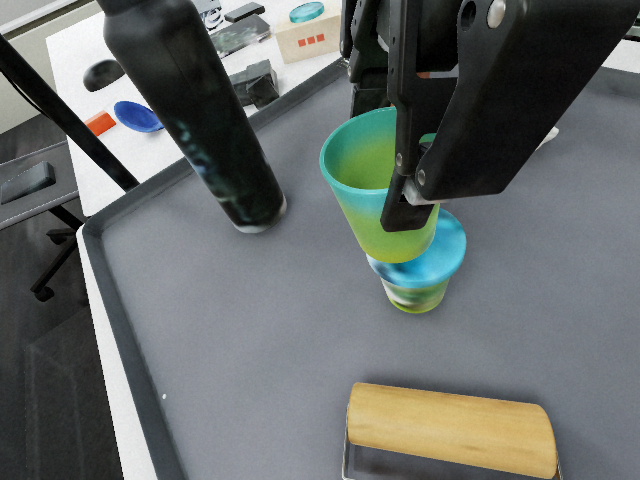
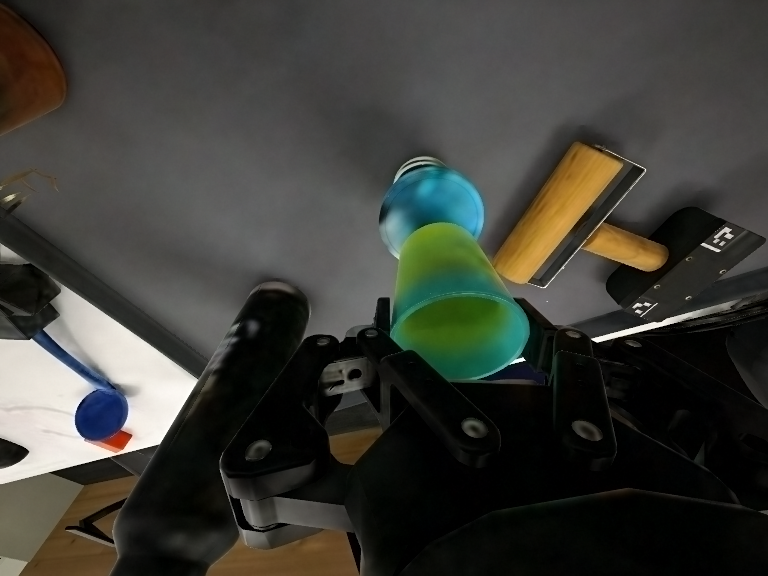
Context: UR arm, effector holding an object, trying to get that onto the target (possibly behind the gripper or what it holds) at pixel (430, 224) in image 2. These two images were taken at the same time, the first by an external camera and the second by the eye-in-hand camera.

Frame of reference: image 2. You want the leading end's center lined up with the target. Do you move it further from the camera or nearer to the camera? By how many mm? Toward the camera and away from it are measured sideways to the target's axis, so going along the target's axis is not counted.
Nearer, 14 mm
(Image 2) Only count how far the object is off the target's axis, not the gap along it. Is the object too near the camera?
No
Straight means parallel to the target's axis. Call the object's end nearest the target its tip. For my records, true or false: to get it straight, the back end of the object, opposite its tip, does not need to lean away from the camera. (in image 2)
True
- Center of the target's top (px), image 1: (413, 238)
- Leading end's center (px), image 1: (395, 232)
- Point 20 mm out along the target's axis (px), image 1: (412, 220)
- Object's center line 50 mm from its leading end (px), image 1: (387, 180)
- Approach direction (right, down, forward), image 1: [0.24, 0.59, 0.77]
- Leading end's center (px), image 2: (437, 255)
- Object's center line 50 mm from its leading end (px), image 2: (449, 307)
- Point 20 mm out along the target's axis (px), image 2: (434, 238)
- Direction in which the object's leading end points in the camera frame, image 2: [0.02, -0.64, 0.77]
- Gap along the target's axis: 18 mm
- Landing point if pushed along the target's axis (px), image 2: (434, 242)
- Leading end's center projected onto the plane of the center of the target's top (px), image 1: (396, 247)
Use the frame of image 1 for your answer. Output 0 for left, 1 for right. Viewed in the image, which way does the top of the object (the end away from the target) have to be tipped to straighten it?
1
